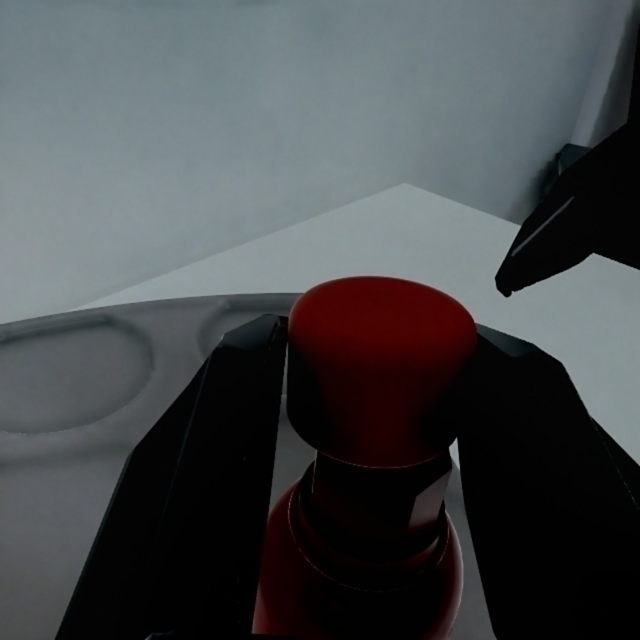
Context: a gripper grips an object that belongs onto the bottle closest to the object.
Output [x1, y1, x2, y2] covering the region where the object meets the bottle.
[180, 260, 460, 540]
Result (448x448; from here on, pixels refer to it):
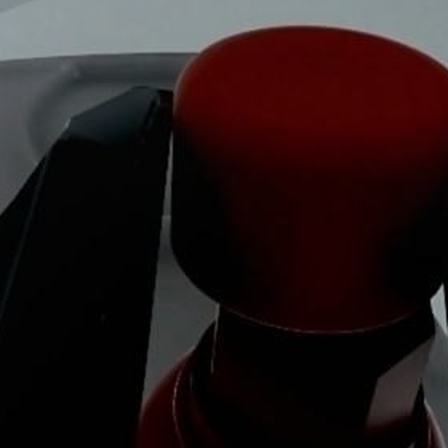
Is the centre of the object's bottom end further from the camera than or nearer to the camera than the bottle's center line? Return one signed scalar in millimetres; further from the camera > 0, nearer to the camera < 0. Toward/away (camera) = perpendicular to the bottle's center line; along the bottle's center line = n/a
2
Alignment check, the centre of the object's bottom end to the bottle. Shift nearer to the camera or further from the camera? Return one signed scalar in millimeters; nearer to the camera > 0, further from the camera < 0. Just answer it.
2
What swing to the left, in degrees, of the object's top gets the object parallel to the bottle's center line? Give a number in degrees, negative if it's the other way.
-3
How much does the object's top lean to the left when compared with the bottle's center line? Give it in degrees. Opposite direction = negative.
3
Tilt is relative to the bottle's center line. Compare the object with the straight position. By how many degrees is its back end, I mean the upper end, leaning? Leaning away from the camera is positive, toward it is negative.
+6°
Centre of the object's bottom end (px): (308, 240)
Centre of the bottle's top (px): (326, 287)
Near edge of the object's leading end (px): (287, 331)
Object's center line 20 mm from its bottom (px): (326, 78)
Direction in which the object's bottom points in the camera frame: [-0.05, 0.89, 0.46]
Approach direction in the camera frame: [-0.08, 0.82, 0.56]
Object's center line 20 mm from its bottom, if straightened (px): (335, 91)
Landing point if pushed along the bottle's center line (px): (302, 270)
